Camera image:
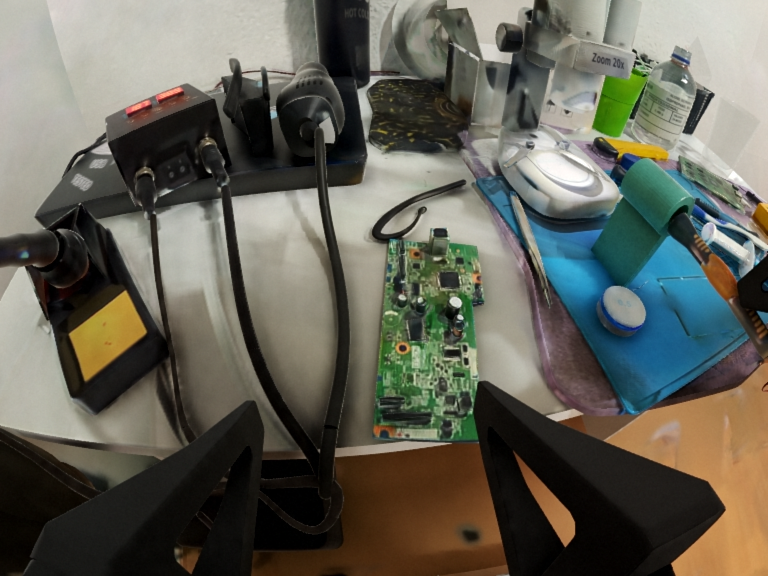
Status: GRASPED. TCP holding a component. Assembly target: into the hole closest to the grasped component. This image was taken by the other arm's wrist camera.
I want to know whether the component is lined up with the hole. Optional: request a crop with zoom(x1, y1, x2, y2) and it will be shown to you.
zoom(610, 180, 750, 320)
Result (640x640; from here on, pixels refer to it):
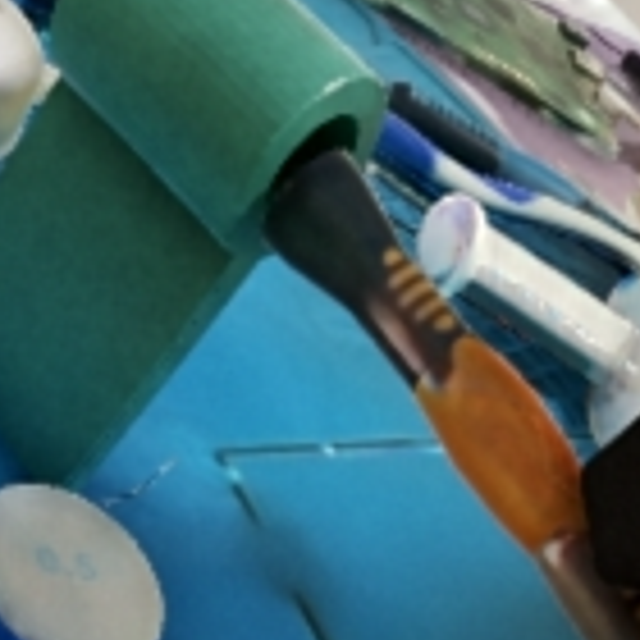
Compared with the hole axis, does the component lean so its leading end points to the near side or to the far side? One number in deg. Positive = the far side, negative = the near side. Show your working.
If it were straight, the component would be seen about 68° from end-on
It's seen about 69° from end-on
Its tail end leans 69 - 68 = 1° to the far side, so its leading end points to the near side
Answer: -1
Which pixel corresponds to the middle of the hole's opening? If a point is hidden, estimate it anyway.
(311, 172)
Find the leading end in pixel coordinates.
(297, 188)
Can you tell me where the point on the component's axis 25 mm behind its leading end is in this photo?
(407, 318)
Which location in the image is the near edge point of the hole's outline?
(291, 151)
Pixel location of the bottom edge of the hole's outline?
(265, 225)
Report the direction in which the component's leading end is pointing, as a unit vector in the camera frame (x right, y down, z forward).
[-0.25, -0.76, 0.60]
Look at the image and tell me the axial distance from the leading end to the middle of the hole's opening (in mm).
0.7
